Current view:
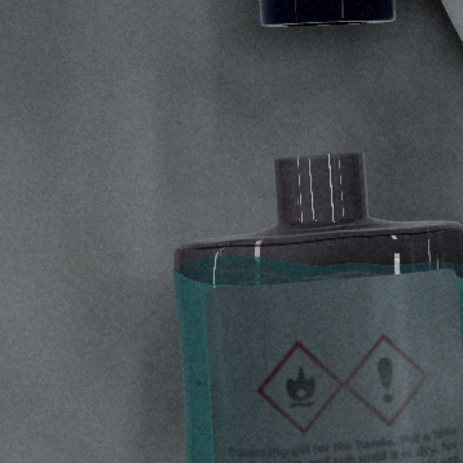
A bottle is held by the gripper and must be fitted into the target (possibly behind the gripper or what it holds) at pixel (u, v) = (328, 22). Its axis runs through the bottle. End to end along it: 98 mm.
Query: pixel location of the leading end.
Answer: [318, 156]
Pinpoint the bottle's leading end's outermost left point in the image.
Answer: [273, 159]
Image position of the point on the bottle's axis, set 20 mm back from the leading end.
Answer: [327, 278]
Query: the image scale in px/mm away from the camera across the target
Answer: 0.2
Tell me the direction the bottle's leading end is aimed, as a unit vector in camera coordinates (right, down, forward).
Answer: [-0.07, -1.00, 0.05]
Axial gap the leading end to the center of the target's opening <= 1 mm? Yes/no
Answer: No
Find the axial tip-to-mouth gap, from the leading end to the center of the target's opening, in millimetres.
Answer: 21.9 mm
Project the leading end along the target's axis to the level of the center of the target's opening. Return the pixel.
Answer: [310, 23]
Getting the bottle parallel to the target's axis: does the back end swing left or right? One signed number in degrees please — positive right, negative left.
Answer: -1
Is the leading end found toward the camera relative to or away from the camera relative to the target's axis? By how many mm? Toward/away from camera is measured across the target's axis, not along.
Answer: Unclear from this view: somewhere between 18.0 mm toward and 4.0 mm away. I'd look again from closer, or from another side.
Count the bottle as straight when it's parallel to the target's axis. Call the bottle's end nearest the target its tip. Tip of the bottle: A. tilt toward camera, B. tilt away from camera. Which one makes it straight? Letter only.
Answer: A
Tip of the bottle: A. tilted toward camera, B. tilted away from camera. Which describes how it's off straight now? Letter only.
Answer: B
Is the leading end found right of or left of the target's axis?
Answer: Left
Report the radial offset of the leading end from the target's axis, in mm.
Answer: 3.8 mm
